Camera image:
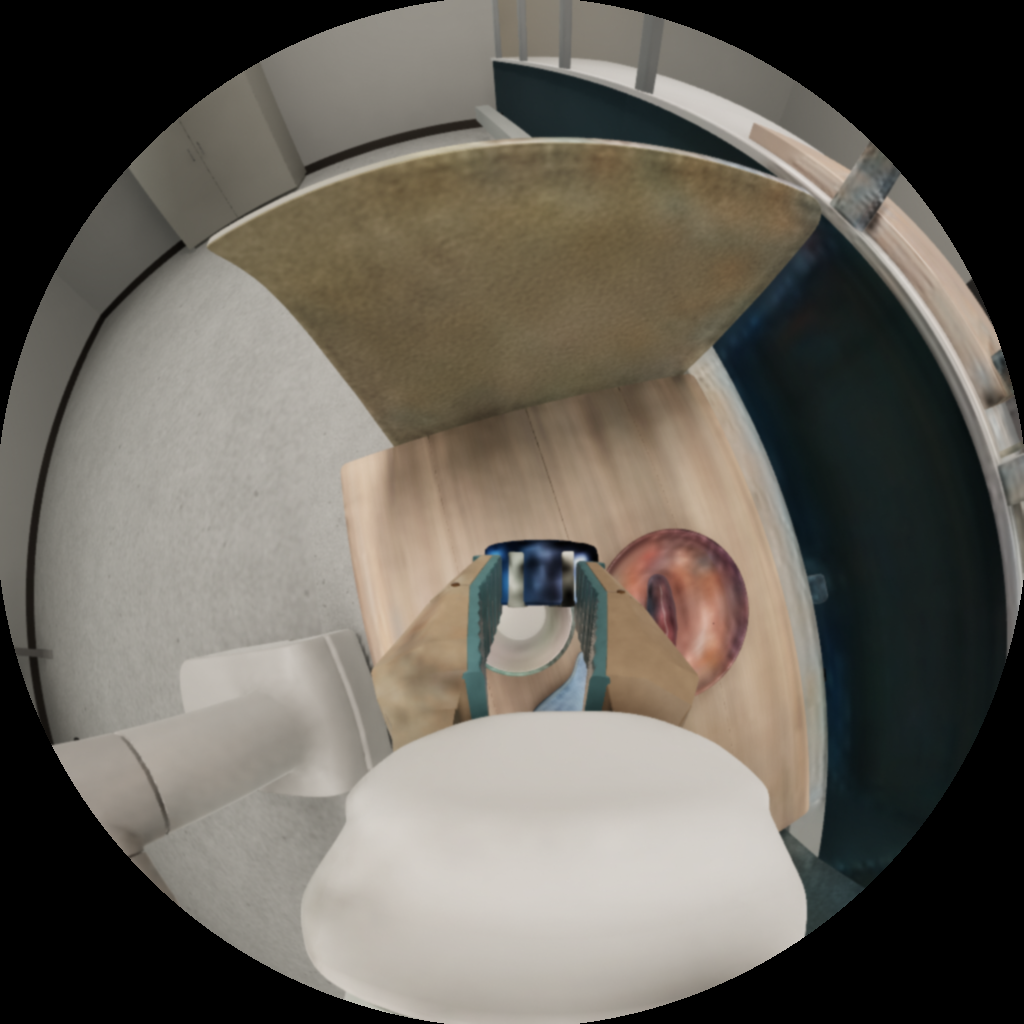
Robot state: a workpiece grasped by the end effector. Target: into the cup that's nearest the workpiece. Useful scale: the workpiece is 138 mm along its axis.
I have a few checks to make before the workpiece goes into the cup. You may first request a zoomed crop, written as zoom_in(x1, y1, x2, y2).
zoom_in(350, 430, 640, 720)
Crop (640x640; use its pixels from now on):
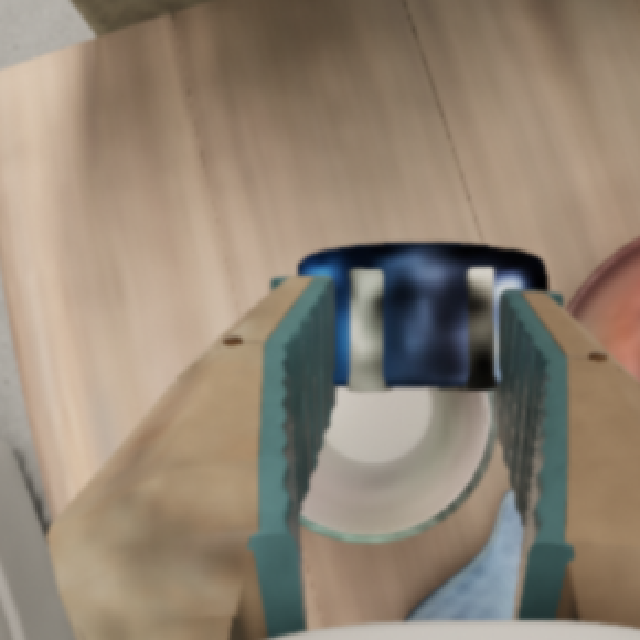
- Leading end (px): (413, 348)
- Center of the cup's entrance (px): (367, 417)
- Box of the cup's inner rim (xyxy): [246, 296, 489, 536]
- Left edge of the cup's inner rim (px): (245, 415)
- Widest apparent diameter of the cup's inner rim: 245 px
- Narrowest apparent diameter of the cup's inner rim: 239 px
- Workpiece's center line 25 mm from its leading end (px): (414, 344)
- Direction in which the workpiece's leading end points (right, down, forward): [0.06, 0.26, 0.96]

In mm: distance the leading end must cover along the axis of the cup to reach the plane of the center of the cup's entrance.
Hard to tell from nearly end-on: roughly 0 to 17 mm. A look from the side would help.
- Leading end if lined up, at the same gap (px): (367, 418)
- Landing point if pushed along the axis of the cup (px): (412, 349)

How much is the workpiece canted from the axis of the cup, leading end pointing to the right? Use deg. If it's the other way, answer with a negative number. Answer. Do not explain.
1.0

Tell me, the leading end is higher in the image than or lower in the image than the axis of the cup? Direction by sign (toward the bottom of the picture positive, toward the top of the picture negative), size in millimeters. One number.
-27.2

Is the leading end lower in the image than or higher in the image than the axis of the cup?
Higher
